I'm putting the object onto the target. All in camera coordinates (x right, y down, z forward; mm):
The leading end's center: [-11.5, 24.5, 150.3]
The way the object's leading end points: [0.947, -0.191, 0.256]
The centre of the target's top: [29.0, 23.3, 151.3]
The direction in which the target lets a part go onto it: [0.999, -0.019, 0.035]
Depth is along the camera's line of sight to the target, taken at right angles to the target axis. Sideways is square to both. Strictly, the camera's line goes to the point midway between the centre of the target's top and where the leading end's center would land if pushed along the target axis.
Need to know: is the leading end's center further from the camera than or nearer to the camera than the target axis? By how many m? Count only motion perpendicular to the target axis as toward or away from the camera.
Further, 0.0005 m
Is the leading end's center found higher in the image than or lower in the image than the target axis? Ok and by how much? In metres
Lower, 0.0004 m
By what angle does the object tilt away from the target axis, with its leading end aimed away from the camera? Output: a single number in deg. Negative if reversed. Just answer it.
+11
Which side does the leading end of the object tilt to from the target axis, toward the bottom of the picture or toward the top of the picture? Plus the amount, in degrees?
Up, 12 degrees
